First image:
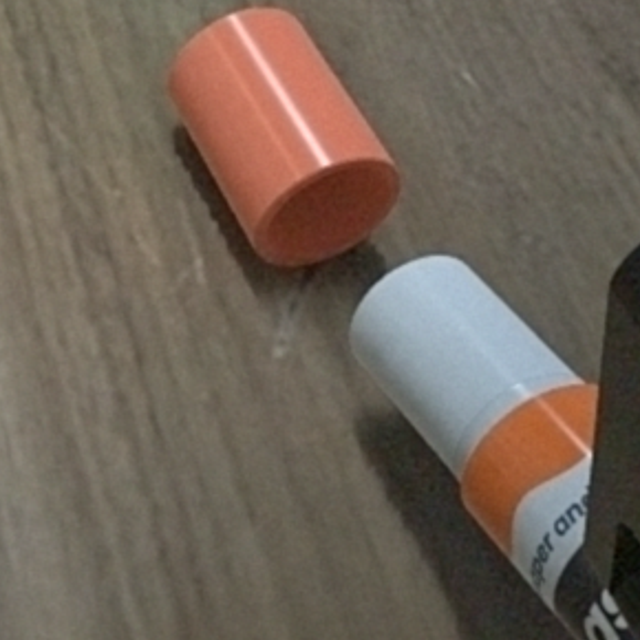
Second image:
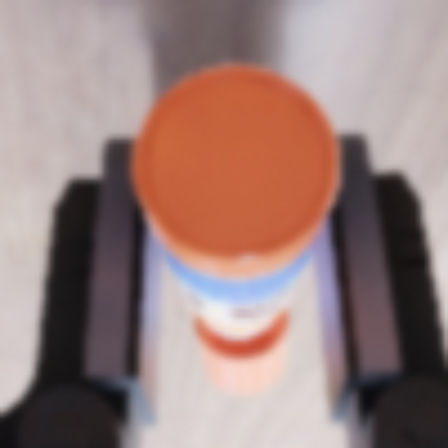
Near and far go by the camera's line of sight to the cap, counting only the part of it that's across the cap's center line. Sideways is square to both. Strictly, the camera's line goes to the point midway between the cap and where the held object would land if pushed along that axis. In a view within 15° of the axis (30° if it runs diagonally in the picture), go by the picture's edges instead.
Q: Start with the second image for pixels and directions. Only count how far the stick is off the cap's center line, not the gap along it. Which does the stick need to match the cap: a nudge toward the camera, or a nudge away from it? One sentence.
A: It needs a nudge away from the camera.
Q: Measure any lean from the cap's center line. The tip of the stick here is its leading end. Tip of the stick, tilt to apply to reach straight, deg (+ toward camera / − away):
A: 14°
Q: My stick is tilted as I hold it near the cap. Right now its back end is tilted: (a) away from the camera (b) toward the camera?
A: b
